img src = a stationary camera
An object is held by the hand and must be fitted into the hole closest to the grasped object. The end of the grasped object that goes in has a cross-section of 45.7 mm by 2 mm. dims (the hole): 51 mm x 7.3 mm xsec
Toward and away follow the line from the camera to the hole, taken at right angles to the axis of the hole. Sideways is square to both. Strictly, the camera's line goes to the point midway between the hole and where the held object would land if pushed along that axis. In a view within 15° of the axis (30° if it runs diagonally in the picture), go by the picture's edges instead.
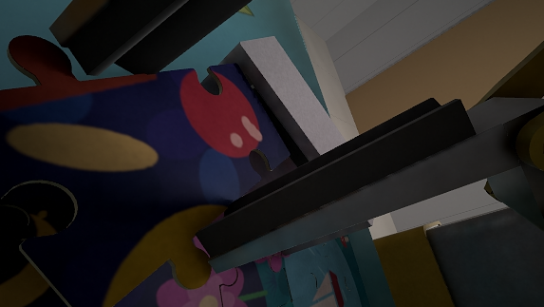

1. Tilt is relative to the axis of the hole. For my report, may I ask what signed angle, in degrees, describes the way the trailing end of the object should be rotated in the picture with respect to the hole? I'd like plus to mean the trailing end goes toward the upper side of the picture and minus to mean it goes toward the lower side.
-6°
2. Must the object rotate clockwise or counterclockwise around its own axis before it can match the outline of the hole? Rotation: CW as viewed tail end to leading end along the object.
Counterclockwise
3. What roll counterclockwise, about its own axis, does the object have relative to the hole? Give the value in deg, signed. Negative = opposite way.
-4
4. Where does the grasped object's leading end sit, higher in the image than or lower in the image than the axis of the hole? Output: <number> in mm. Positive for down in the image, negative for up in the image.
-13.5
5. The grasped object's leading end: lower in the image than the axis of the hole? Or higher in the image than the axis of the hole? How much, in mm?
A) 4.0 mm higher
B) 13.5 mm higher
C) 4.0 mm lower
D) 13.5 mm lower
B
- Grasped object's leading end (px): [263, 111]
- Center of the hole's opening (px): [281, 135]
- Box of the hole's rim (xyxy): [241, 84, 318, 180]
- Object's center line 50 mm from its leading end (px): [177, 149]
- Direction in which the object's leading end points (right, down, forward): [0.37, -0.40, 0.84]
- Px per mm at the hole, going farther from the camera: 1.8
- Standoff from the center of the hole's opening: 2.3 mm
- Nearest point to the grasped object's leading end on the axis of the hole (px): [279, 137]
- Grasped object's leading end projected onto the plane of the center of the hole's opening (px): [265, 109]
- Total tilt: 6°
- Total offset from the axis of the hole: 13.7 mm
